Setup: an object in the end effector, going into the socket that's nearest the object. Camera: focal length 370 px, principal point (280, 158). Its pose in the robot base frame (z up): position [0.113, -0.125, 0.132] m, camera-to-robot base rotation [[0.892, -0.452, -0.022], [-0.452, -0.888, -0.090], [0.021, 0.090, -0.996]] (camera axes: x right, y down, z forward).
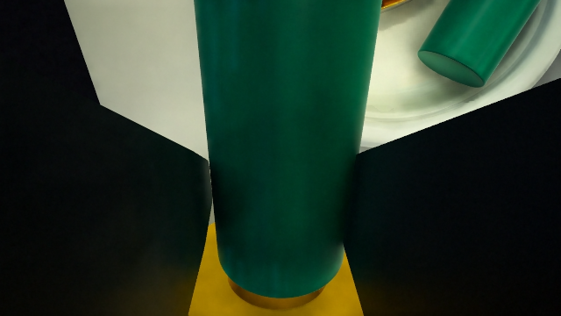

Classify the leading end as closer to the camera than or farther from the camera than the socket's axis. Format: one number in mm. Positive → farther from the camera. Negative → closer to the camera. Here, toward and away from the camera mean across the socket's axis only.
-20.9

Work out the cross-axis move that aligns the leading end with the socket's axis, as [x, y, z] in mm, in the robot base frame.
[3.4, 6.8, -19.4]

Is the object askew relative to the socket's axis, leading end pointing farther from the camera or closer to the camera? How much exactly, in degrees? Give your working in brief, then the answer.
If it were straight, the object would be seen about 50° from end-on
It's seen about 45° from end-on
Its tail end leans 50 - 45 = 5° closer to the camera, so its leading end points farther from the camera
Final answer: farther, 5 degrees

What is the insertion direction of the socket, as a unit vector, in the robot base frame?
[-0.43, -0.82, -0.37]

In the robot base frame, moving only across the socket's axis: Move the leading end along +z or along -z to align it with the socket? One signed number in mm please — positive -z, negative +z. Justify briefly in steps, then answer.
Move right ≈ -0.7 mm, along [0.88, -0.47, 0.03]
Move farther from the camera ≈ 20.9 mm, along [0.20, 0.31, -0.93]
z: -0.7 × 0.03 + 20.9 × -0.93 = -19.5 mm
Final answer: +19.5

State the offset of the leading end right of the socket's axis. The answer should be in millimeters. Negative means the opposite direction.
+0.7

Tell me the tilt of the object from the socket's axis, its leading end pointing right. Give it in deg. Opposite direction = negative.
0

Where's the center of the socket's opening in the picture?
(277, 268)

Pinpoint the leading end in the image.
(280, 247)

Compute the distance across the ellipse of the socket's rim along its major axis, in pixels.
102 px

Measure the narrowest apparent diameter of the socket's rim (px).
73 px

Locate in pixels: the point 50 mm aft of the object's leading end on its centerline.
(286, 26)

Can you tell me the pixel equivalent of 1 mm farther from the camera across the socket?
2.2

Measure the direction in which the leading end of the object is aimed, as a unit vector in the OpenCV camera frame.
[-0.02, 0.85, 0.52]

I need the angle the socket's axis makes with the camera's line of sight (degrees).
47 degrees

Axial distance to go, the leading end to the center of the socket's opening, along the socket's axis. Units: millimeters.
26.3 mm

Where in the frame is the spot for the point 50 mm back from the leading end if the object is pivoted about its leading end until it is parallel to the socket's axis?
(287, 22)
